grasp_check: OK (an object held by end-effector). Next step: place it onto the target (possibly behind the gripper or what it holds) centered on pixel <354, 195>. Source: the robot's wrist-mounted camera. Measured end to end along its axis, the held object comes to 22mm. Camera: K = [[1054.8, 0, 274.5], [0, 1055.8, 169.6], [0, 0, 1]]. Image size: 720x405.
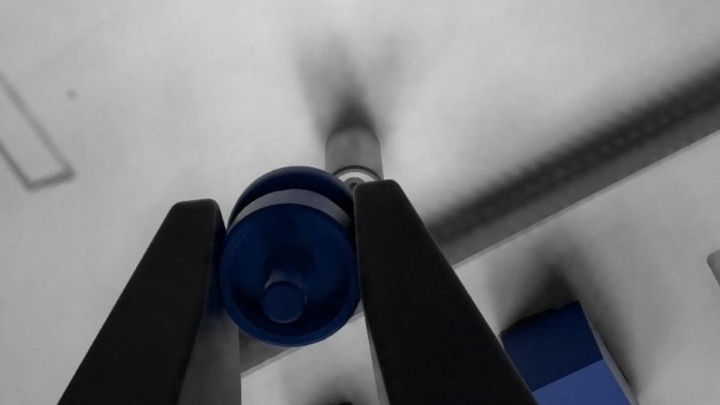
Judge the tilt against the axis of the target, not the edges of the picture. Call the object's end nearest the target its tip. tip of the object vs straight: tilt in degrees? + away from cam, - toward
+11°

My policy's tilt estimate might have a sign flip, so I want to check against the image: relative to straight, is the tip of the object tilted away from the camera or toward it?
The tip is tilted away from the camera.

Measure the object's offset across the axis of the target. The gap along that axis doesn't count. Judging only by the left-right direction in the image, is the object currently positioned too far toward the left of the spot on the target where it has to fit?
Yes

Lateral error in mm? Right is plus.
-6.4 mm

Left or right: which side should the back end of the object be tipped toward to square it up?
Right

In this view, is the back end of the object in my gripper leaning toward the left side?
Yes

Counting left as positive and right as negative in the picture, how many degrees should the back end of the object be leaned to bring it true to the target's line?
-2°

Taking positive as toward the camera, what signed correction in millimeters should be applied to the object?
-10.1 mm

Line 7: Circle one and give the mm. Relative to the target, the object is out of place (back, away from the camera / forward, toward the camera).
Forward, toward the camera, 10.1 mm

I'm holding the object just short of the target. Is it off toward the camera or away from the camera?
It's off toward the camera.
